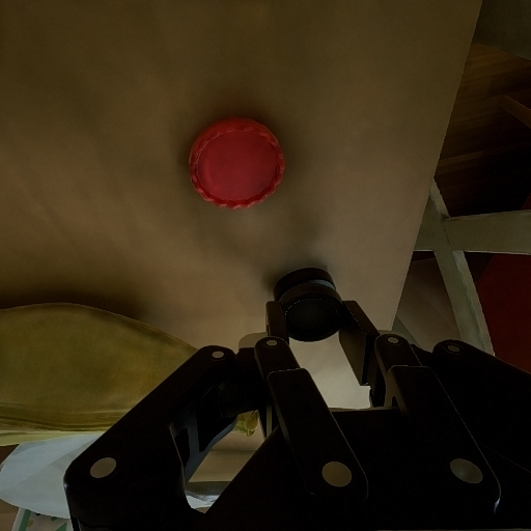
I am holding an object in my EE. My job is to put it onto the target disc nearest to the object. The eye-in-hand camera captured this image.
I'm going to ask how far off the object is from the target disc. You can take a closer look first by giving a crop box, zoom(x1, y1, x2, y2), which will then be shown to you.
zoom(260, 240, 370, 350)
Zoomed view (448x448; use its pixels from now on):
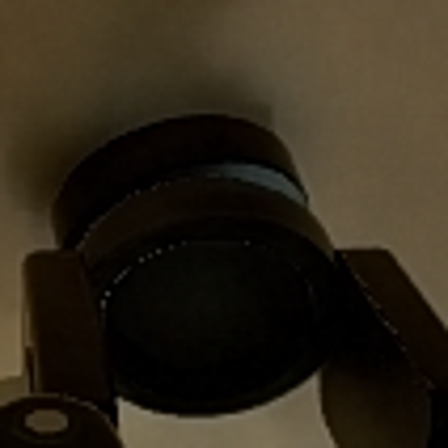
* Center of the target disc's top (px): [187, 243]
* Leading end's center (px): [201, 279]
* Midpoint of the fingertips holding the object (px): [201, 323]
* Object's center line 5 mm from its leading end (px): [206, 309]
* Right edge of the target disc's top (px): [311, 204]
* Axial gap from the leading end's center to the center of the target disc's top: 7.7 mm
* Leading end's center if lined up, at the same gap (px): [203, 294]
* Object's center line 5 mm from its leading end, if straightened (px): [212, 314]
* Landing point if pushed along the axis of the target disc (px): [184, 228]
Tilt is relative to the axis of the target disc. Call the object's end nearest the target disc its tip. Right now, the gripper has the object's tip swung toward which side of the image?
Right
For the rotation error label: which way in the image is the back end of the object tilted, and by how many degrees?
Left, 6°
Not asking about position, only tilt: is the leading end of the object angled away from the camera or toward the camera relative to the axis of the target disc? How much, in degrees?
Away, 15 degrees
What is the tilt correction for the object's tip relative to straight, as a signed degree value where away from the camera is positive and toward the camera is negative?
-15°
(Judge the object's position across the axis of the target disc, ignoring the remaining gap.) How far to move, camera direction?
3.2 mm away from the camera.
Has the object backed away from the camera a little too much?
No
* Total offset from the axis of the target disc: 3.2 mm
